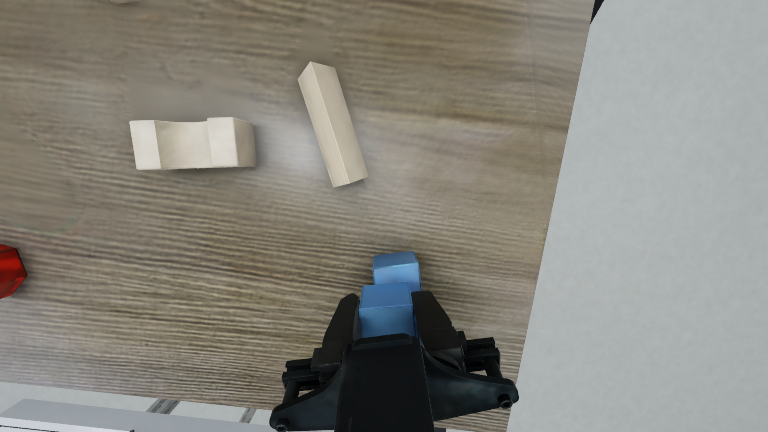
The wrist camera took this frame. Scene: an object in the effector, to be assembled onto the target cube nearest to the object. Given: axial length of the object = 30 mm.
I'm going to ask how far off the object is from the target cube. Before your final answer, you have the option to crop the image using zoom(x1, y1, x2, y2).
zoom(320, 250, 440, 370)
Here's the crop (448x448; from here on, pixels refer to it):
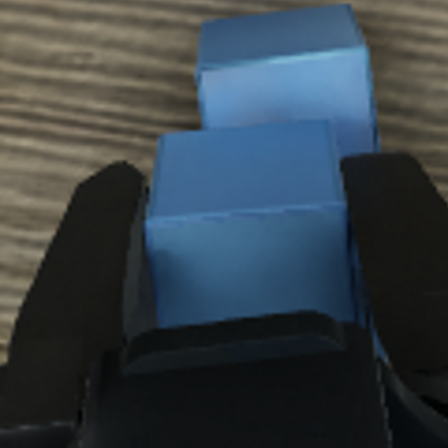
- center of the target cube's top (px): [291, 141]
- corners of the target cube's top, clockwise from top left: [192, 67], [369, 45], [388, 214], [215, 235]
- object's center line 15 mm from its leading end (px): [253, 247]
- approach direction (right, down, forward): [0.00, -0.16, 0.99]
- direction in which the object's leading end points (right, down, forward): [0.00, -0.22, 0.98]
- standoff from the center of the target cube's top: 3 mm
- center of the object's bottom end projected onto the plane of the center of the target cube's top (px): [252, 192]

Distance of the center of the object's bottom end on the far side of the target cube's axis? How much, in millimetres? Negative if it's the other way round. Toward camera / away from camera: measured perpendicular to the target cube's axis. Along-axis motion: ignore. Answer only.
9

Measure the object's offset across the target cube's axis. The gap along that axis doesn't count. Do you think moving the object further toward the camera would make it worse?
No

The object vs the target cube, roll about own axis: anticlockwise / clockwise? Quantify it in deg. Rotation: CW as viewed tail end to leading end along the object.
1° clockwise

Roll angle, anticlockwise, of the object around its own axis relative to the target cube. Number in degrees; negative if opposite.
-1

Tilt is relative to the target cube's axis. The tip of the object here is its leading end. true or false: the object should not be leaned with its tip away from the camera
false

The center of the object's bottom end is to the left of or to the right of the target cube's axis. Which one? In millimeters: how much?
7 mm left

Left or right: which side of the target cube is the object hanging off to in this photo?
left

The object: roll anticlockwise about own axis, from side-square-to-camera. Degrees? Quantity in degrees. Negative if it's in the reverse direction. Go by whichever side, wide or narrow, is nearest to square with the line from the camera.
5

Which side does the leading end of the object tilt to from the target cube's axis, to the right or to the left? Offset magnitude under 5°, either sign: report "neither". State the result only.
neither
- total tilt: 4°
